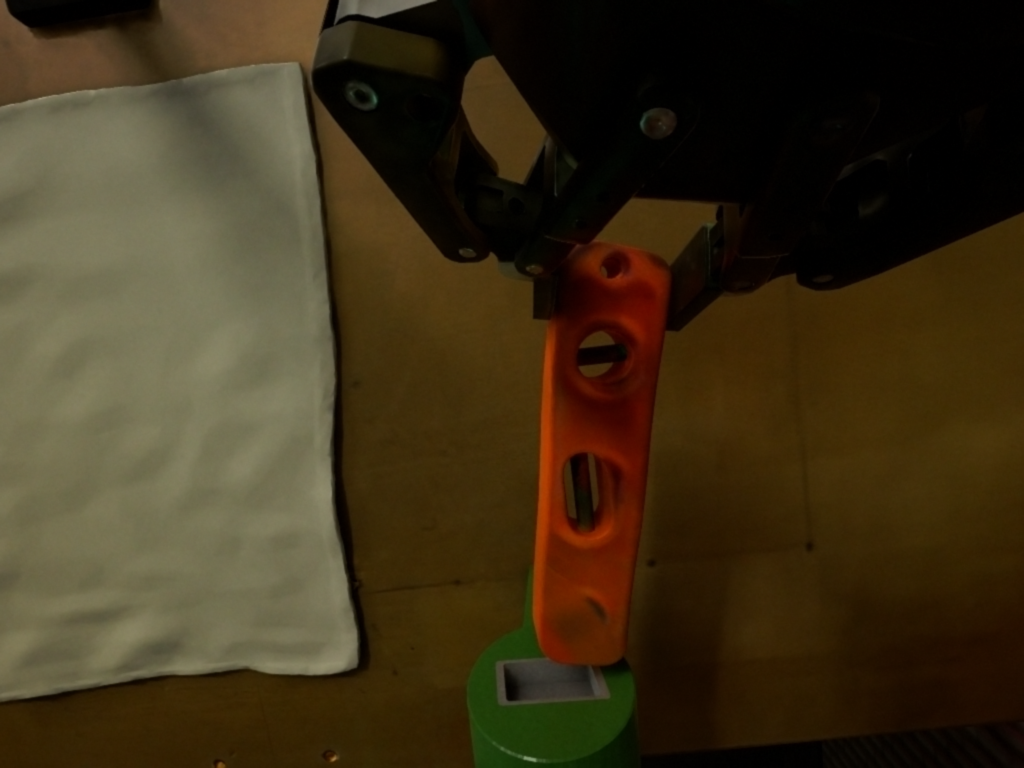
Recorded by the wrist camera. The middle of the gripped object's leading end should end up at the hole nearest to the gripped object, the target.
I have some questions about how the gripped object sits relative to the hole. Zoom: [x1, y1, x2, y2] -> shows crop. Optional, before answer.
[360, 320, 780, 740]
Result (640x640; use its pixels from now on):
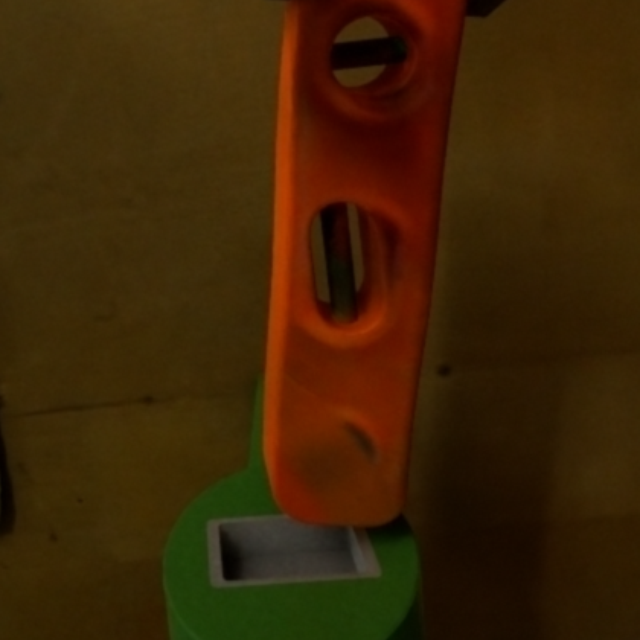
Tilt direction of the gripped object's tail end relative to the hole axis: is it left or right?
Right
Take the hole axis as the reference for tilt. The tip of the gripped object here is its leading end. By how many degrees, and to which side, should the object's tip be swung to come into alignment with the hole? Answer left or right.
8 degrees, right
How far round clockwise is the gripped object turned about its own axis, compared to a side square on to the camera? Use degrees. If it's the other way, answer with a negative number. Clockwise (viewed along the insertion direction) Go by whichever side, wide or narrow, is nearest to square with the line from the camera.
-12
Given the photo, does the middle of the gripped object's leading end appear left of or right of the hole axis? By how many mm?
Right, 12.7 mm
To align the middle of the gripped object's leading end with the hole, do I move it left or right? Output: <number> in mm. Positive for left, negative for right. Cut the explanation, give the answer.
12.7
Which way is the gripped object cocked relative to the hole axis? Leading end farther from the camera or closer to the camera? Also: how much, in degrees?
Farther, 2°
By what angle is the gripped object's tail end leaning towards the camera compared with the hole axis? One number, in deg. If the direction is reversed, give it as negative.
2
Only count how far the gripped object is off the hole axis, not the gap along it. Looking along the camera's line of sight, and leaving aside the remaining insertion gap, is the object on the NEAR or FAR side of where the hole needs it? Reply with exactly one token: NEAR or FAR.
FAR
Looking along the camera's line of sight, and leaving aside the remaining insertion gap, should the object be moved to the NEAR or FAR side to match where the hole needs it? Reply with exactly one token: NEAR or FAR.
NEAR
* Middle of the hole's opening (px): (288, 546)
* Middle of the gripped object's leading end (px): (329, 504)
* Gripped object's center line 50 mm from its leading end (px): (342, 343)
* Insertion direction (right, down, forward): [0.10, 0.99, 0.12]
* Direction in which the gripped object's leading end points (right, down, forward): [-0.05, 0.99, 0.17]
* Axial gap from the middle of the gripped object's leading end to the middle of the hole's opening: 10.8 mm
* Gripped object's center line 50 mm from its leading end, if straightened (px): (315, 340)
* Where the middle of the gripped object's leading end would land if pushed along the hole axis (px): (332, 538)
